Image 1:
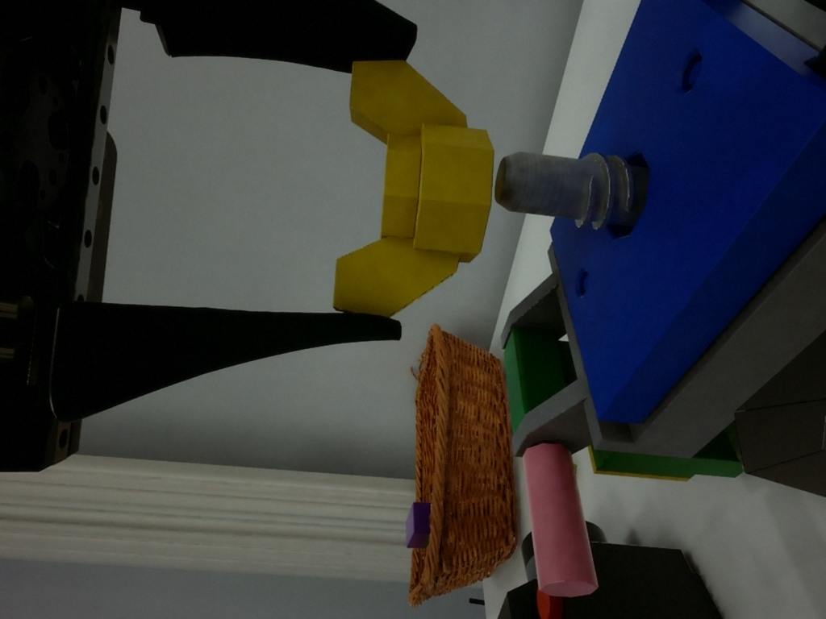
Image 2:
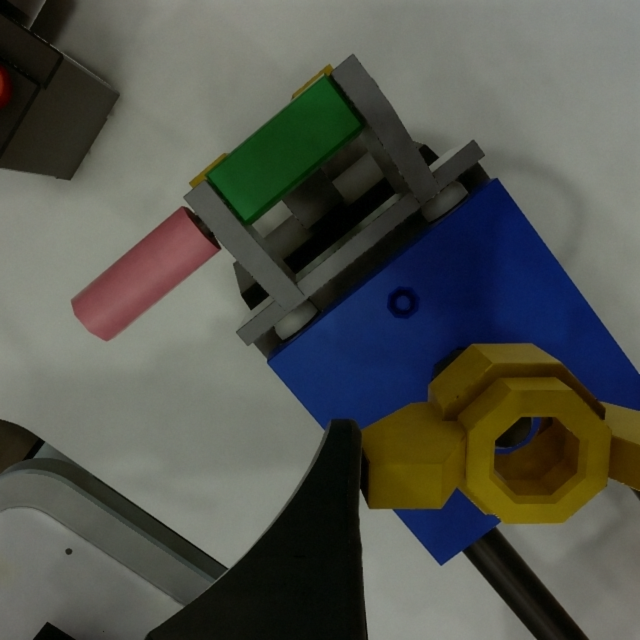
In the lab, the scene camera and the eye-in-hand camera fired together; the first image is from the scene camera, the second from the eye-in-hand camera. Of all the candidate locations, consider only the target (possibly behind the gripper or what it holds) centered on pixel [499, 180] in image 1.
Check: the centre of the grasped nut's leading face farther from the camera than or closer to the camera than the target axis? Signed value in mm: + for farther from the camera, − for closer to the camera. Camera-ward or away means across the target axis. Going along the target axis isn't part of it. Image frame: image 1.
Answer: 3.3
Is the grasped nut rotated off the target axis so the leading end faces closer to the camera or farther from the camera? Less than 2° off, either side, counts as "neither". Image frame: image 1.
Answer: neither
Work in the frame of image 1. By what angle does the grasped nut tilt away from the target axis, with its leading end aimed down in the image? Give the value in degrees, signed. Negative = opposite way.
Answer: -2
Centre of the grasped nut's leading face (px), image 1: (479, 199)
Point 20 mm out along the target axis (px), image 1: (426, 171)
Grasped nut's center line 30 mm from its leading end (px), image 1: (372, 189)
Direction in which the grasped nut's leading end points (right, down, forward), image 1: [0.99, 0.07, 0.07]
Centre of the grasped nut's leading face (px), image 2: (497, 411)
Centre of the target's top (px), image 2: (507, 425)
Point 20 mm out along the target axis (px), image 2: (540, 458)
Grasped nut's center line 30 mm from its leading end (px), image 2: (544, 466)
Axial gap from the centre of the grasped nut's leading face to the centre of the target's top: 4.1 mm
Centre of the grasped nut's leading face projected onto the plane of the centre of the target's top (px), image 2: (491, 406)
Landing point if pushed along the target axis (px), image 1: (493, 201)
